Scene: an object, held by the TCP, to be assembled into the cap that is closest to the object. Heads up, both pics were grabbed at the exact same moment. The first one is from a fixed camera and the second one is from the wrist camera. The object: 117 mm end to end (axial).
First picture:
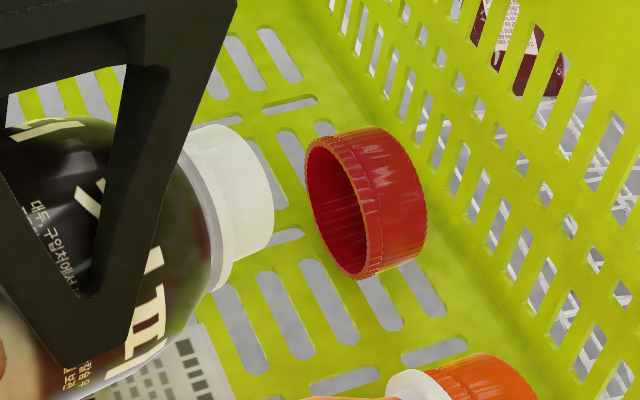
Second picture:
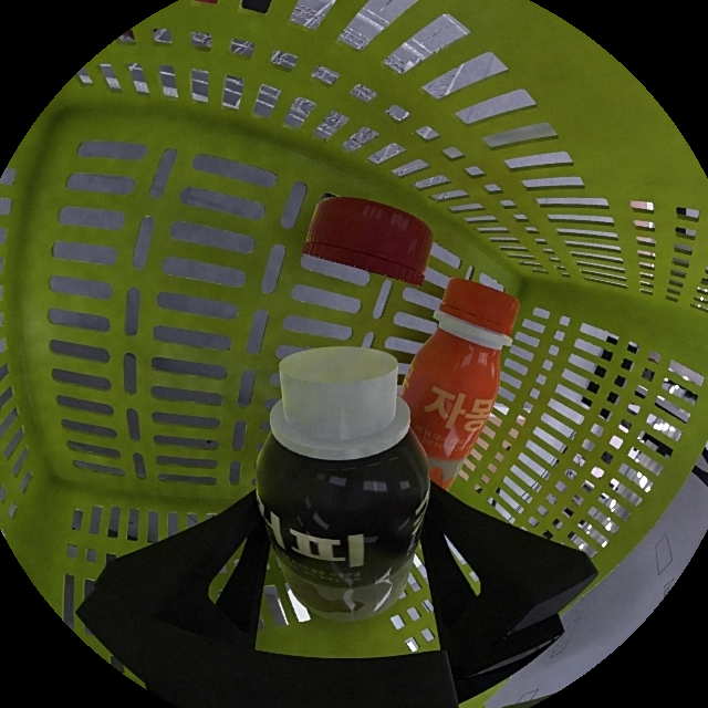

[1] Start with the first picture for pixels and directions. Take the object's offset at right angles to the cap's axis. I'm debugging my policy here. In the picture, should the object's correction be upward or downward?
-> Downward

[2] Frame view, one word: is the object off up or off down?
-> up

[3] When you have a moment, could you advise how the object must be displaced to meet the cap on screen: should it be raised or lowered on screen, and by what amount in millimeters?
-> Lowered, 13.2 mm

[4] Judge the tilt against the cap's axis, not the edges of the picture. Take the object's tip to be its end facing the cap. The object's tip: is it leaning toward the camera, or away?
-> away

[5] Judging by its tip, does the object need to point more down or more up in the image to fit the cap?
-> down

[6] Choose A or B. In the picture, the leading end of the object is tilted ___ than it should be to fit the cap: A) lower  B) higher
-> B

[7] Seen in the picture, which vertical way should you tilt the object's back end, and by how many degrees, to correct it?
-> Up, 4°

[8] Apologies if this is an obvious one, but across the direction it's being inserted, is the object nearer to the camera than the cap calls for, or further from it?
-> nearer
